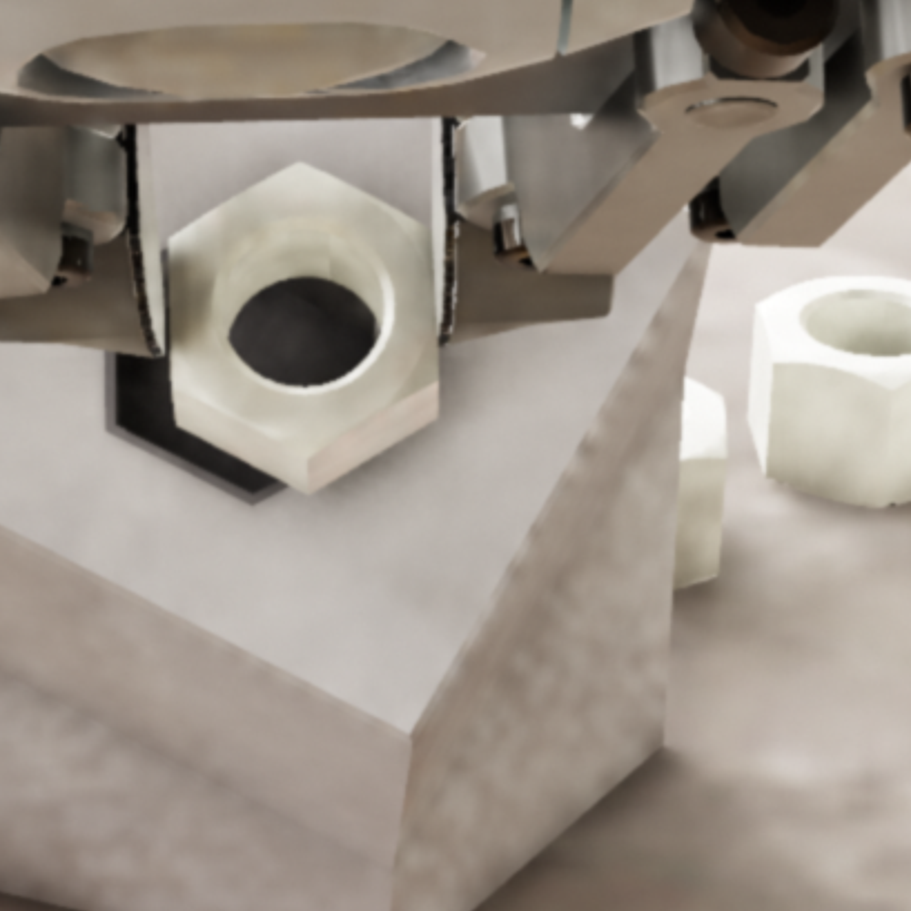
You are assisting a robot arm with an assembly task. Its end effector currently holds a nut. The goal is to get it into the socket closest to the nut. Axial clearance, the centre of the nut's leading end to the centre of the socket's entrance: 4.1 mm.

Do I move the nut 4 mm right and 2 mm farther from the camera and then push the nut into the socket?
No. That move goes the wrong way. Tilt the nut's back end 2.3° right and 12.8° farther from the camera, pivoting on its leading end. Shift the nut 4 mm left and 2 mm farther from the camera. Then guide it straight in.
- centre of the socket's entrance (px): (249, 354)
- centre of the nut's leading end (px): (305, 353)
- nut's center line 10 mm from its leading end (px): (303, 319)
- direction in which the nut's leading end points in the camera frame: [-0.02, 0.29, 0.96]
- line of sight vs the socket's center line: 27.0°
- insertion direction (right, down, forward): [-0.08, 0.49, 0.87]
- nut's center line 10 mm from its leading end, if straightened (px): (312, 292)
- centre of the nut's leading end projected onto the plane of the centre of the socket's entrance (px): (302, 377)
